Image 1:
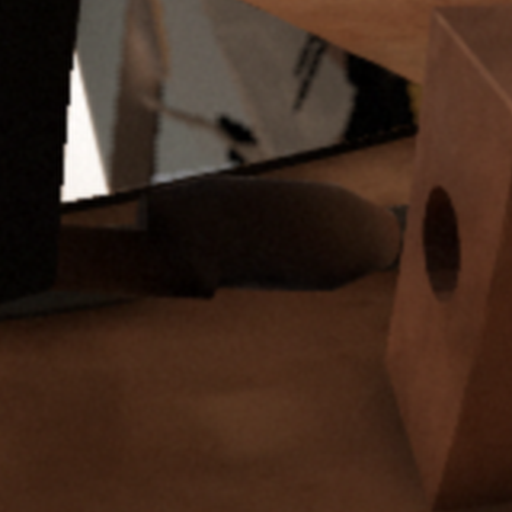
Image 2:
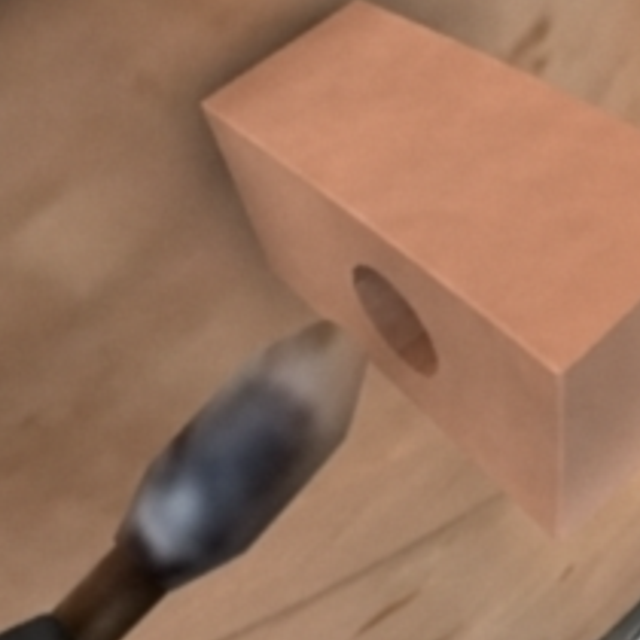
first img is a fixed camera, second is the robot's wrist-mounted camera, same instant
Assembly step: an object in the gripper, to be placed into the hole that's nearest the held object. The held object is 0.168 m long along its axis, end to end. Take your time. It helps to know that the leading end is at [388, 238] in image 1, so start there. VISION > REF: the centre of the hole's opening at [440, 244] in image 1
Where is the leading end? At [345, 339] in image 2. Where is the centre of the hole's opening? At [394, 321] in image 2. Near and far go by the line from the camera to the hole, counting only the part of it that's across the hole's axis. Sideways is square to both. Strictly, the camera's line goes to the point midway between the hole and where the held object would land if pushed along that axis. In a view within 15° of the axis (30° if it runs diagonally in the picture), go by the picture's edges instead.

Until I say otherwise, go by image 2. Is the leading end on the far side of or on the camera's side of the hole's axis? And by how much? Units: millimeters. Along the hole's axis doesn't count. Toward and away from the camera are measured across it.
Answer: camera's side, 2 mm

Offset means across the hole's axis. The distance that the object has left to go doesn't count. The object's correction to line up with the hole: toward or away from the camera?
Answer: Away

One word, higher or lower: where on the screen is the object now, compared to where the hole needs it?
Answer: higher

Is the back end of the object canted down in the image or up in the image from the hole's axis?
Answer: down
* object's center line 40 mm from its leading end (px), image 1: [148, 230]
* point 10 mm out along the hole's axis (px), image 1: [381, 249]
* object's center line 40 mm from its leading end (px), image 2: [149, 560]
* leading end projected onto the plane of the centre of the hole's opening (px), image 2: [389, 305]
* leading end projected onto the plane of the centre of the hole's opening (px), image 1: [434, 234]

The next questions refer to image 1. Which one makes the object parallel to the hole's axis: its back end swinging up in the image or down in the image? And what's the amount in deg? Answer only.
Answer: down, 3.8°

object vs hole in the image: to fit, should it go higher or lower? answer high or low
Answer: low

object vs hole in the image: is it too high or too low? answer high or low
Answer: high
